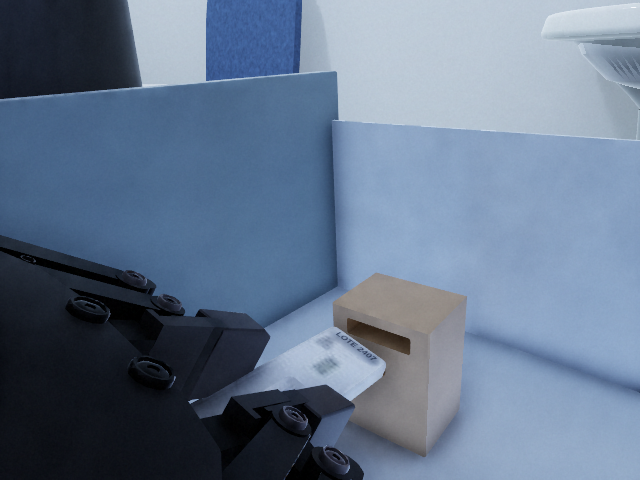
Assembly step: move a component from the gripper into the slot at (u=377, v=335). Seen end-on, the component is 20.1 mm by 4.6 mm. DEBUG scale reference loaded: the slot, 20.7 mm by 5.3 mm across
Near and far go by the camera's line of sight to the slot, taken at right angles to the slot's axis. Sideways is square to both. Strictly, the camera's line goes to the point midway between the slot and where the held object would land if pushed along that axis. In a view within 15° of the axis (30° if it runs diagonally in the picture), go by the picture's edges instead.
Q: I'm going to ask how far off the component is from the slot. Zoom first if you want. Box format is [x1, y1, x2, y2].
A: [280, 310, 450, 480]
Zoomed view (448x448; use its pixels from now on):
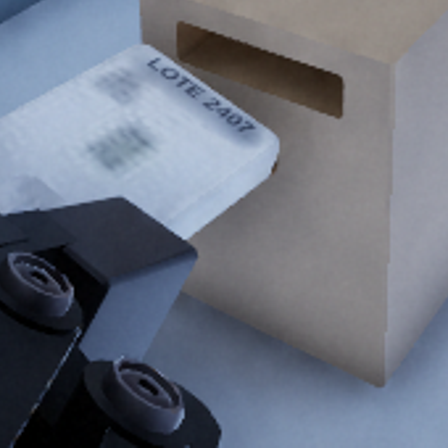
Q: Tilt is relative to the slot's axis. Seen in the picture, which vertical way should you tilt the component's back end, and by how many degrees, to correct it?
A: Down, 5°
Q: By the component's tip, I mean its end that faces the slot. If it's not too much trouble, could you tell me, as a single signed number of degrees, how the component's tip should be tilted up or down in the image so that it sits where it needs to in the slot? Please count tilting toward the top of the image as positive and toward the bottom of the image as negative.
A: +5°
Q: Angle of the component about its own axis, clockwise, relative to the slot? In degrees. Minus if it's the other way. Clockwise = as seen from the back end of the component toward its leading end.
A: 15
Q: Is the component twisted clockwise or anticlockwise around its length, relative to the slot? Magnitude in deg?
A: 15° clockwise
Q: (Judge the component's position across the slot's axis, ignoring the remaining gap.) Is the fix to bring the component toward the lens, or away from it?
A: Toward the lens, 6.5 mm.
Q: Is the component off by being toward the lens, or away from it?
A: Away from the lens, 6.5 mm.
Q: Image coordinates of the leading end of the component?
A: x=207, y=103
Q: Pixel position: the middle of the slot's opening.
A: x=256, y=68
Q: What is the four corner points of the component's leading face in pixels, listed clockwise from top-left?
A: x=143, y=37, x=287, y=139, x=275, y=173, x=134, y=70
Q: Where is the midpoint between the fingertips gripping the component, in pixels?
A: x=18, y=204
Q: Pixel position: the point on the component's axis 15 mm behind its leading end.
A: x=119, y=159
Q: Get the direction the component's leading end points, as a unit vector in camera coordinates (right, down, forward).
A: [0.64, -0.21, 0.74]
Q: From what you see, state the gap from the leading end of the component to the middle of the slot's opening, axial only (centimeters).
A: 0.27
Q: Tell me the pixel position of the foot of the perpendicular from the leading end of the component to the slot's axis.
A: x=242, y=79
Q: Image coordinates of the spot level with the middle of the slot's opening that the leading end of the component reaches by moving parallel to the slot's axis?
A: x=221, y=91
